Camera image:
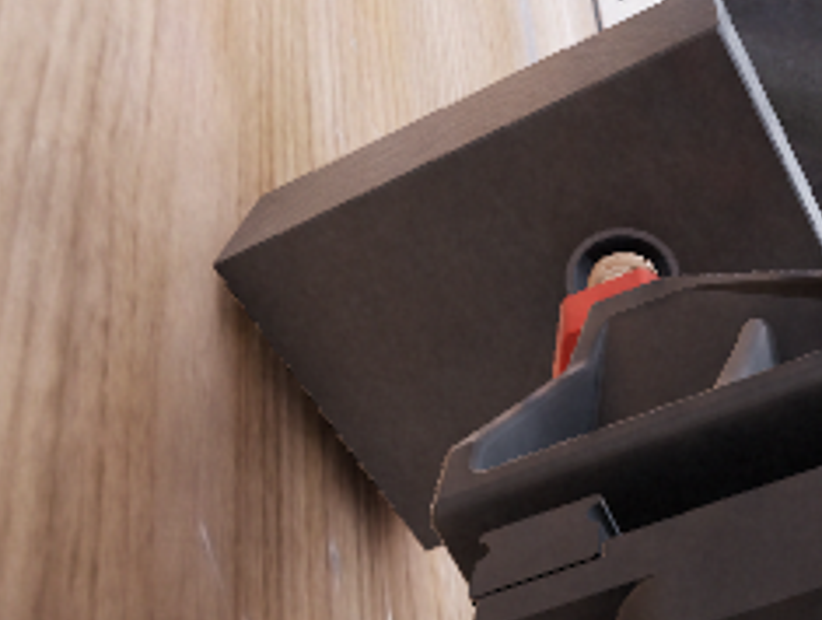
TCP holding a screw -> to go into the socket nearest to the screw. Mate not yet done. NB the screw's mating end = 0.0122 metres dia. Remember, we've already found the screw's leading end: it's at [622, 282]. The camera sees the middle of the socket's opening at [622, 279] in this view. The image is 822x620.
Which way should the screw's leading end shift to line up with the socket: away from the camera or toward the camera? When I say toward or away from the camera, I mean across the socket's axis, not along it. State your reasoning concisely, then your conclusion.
Leading end at [622, 282], socket at [622, 279]
Gap along the axis ≈ 6.9 mm
Pushed straight in, it lands at [623, 263]
Its miss has a component of 16.0 px toward the camera
Scale that way ≈ 4.92 px/mm
Offset = 16.0 / 4.92 = 3.3 mm
Answer: away
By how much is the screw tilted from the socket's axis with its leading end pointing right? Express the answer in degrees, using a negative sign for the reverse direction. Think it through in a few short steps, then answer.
Leading end at [622, 282]
10 mm back along its center line: [626, 308]
If it were straight, that would be at [621, 311]
The difference has a component of 4.6 px right
At about 6.04 px/mm, that's 4.6 / 6.04 = 0.8 mm
Its rear end leans asin(0.8 / 10) = 5° that way, so its leading end points left
Answer: -5
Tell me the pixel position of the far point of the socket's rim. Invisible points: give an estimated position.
[621, 322]
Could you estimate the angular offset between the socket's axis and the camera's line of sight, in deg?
29
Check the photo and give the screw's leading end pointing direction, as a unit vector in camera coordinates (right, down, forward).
[-0.08, -0.40, 0.91]
